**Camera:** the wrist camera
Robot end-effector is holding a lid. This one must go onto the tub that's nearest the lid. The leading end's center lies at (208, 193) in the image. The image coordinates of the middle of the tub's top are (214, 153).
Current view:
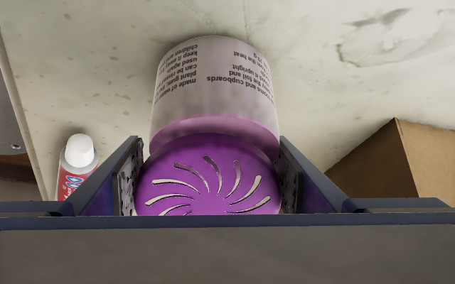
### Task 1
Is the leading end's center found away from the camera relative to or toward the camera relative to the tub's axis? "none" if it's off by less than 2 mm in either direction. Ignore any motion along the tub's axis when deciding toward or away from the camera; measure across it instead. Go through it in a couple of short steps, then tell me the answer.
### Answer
Leading end at (208, 193), tub at (214, 153)
Gap along the axis ≈ 15.1 mm
Pushed straight on, it lands at (208, 163)
Its miss has a component of 9.5 px away from the camera
Scale that way ≈ 1.07 px/mm
Offset = 9.5 / 1.07 = 8.9 mm
Answer: away

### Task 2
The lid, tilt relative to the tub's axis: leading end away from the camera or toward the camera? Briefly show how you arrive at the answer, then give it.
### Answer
If it were straight, the lid would be seen about 67° from end-on
It's seen about 41° from end-on
Its back end leans 67 - 41 = 26° toward the camera, so its leading end points away from the camera
Answer: away
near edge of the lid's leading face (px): (207, 132)
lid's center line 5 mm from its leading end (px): (208, 201)
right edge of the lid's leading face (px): (279, 192)
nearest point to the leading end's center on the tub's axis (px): (214, 185)
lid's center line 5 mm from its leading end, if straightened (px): (208, 204)
